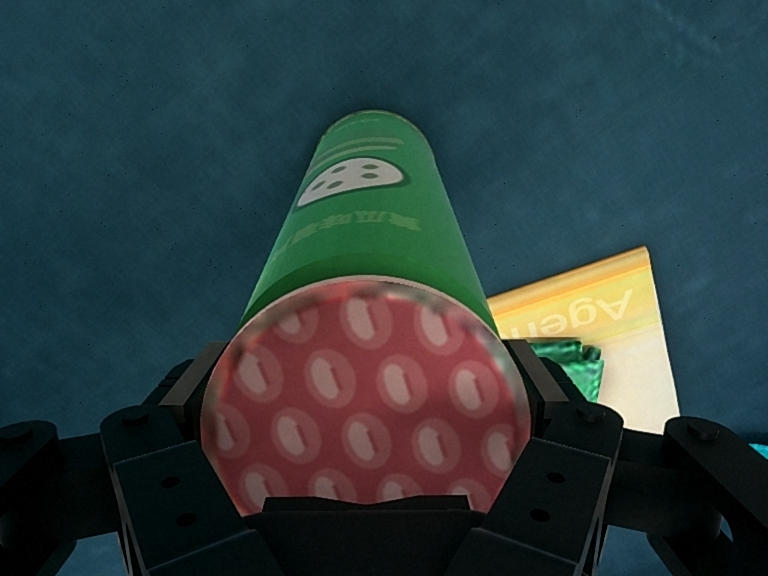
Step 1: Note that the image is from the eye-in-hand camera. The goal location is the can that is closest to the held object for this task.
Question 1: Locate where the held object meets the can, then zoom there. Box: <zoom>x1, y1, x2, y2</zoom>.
<zoom>150, 116, 610, 576</zoom>
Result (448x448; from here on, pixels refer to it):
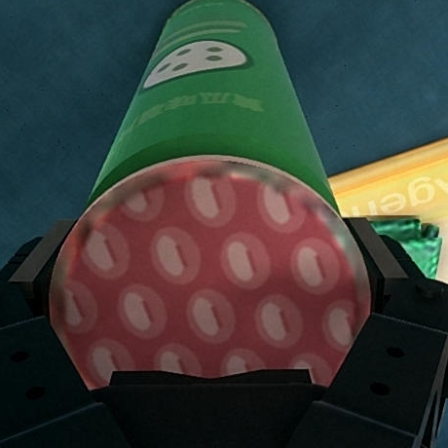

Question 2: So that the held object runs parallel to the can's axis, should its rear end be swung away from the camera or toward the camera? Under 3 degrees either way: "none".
Away

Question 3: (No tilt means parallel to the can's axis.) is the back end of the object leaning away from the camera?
no

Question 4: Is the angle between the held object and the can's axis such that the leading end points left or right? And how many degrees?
0 degrees

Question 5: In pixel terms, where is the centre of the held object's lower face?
(211, 307)

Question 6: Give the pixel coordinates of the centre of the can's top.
(212, 258)

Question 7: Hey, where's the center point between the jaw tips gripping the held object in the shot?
(212, 249)

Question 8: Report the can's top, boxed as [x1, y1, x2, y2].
[76, 132, 346, 362]

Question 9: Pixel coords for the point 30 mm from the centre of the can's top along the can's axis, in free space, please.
(212, 341)

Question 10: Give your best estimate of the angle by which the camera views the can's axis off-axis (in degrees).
34 degrees

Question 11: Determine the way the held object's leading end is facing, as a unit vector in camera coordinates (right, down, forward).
[-0.02, -0.24, 0.97]

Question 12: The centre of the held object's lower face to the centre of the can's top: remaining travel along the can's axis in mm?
18 mm

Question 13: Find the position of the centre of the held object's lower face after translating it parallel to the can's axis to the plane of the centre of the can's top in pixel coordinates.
(211, 260)

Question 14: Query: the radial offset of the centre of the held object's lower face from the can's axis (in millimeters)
1 mm

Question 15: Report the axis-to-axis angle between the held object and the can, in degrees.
10 degrees
